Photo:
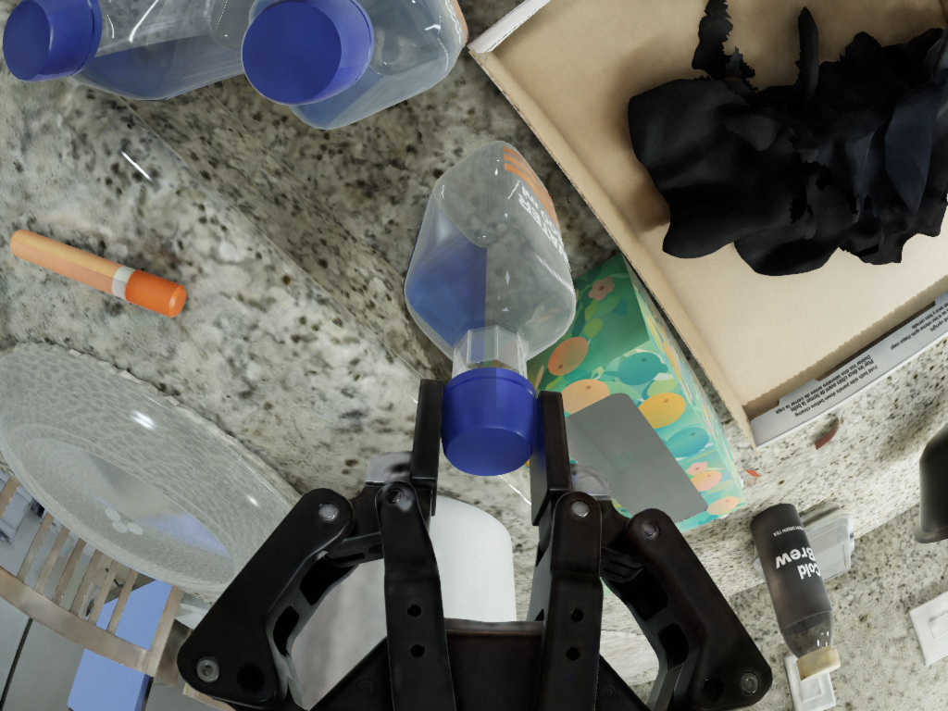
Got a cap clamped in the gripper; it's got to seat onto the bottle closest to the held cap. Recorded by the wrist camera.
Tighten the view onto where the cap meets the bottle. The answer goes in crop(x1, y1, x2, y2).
crop(410, 330, 570, 490)
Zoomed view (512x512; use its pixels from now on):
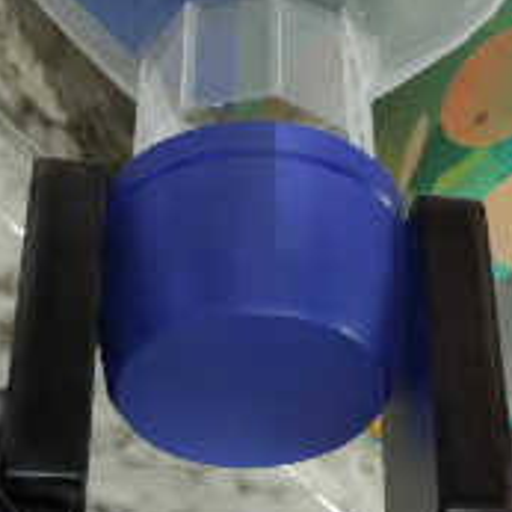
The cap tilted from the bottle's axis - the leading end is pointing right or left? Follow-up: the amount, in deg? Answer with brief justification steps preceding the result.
Leading end at [249, 224]
20 mm back along its center line: [251, 383]
If it were straight, that would be at [248, 375]
The difference has a component of 3.8 px right
At about 10.75 px/mm, that's 3.8 / 10.75 = 0.4 mm
Its back end leans asin(0.4 / 20) = 1° that way, so its leading end points left
Answer: Left, 1°
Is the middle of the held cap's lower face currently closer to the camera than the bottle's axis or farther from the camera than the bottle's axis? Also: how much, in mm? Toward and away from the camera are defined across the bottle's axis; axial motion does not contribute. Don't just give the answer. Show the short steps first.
Leading end at [249, 224], bottle at [255, 178]
Gap along the axis ≈ 6.9 mm
Pushed straight on, it lands at [250, 178]
Its miss has a component of 0.9 px closer to the camera
Scale that way ≈ 6.94 px/mm
Offset = 0.9 / 6.94 = 0.1 mm
Answer: Closer, 0.1 mm
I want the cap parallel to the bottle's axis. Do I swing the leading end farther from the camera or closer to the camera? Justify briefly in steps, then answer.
Leading end at [249, 224]
20 mm back along its center line: [251, 383]
If it were straight, that would be at [248, 375]
The difference has a component of 8.0 px farther from the camera
At about 6.79 px/mm, that's 8.0 / 6.79 = 1.2 mm
Its back end leans asin(1.2 / 20) = 3° that way, so its leading end points closer to the camera
Answer: Farther
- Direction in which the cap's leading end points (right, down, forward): [0.01, -0.68, 0.73]
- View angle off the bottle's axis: 43°
